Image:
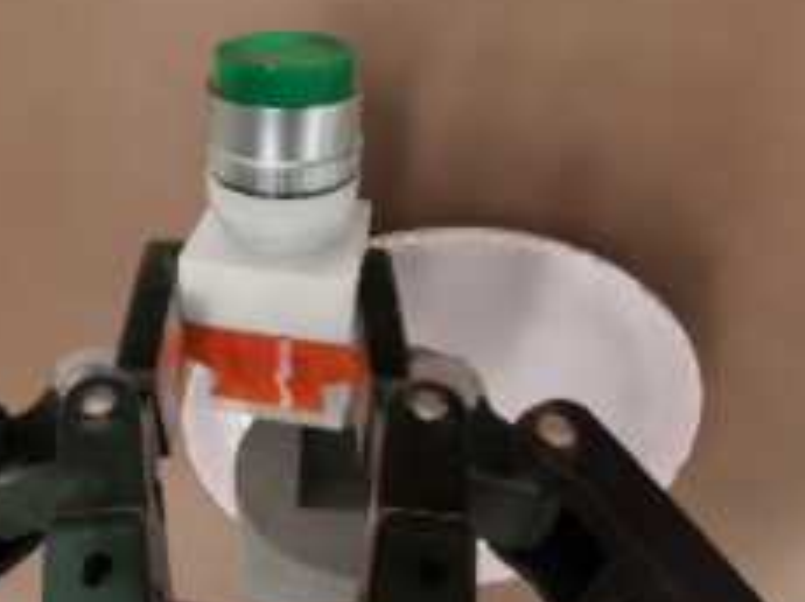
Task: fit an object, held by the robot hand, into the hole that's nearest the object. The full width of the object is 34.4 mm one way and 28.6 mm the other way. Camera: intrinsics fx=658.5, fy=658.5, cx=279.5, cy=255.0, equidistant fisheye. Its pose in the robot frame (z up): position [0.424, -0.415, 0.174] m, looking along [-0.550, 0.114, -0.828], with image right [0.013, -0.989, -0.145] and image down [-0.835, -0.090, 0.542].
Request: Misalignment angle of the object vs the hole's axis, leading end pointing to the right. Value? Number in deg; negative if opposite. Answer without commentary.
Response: 0
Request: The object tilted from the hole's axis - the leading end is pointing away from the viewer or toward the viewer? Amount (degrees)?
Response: 1 degree away
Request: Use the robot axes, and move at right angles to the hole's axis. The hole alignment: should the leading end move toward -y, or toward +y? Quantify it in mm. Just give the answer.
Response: 22.1 mm -y
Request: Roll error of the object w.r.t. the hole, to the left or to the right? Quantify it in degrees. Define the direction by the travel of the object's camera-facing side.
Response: 8 degrees left
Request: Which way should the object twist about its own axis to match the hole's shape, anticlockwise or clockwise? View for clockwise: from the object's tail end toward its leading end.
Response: anticlockwise
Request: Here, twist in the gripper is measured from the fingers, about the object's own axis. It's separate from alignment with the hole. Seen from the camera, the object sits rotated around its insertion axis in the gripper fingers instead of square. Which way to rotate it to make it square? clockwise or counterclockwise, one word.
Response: counterclockwise
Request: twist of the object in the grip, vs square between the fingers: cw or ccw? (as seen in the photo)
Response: cw
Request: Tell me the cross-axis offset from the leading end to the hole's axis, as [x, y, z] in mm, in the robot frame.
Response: [0.0, -22.1, -8.7]
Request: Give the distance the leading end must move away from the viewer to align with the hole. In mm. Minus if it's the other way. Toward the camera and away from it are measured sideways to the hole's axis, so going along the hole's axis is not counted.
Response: 8.1
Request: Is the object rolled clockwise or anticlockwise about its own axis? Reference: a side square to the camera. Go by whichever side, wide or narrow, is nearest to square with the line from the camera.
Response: clockwise
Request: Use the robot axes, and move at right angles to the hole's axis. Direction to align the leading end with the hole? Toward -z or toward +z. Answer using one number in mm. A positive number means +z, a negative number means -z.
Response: -8.7
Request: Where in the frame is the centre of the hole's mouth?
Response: (364, 466)
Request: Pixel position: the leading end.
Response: (279, 404)
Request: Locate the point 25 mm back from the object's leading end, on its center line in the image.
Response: (281, 321)
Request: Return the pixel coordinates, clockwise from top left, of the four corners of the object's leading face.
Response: (222, 379), (347, 398), (341, 430), (210, 410)
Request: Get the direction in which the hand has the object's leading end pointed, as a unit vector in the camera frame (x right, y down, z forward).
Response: [-0.01, 0.83, 0.56]
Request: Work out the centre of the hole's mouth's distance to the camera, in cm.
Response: 18.1 cm
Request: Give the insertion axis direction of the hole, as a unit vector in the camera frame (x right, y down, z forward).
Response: [-0.01, 0.84, 0.55]
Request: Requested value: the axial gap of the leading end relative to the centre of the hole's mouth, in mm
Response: 30.0
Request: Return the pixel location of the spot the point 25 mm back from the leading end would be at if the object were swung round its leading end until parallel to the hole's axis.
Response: (281, 320)
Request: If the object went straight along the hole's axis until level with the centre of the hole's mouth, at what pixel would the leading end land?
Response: (278, 482)
